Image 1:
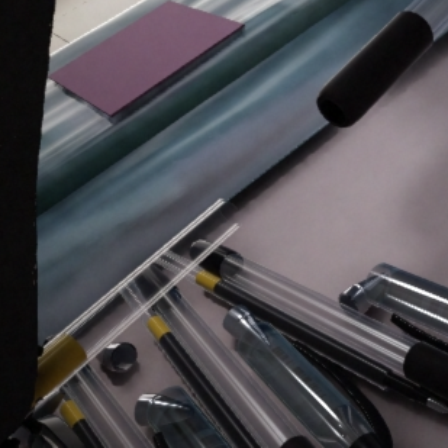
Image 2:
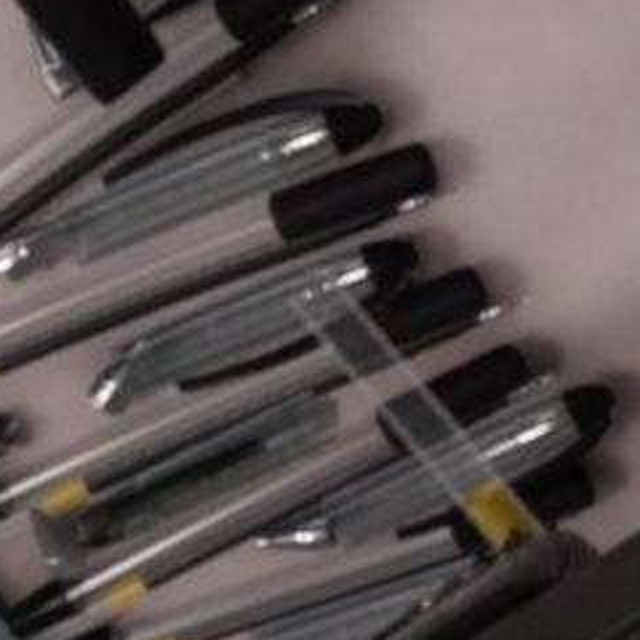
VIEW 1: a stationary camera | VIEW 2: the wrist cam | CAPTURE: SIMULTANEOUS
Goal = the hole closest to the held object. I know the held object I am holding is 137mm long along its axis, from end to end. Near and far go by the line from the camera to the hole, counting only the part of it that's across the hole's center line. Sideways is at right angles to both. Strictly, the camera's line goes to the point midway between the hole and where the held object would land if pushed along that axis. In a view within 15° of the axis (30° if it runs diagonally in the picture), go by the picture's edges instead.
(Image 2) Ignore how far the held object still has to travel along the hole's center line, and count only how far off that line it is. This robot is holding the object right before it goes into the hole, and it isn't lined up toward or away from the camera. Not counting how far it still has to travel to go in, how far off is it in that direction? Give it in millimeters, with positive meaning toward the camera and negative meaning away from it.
+3.2 mm

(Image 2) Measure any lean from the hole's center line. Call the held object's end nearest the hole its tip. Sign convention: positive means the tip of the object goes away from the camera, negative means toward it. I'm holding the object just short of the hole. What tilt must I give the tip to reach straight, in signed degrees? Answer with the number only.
-11.7
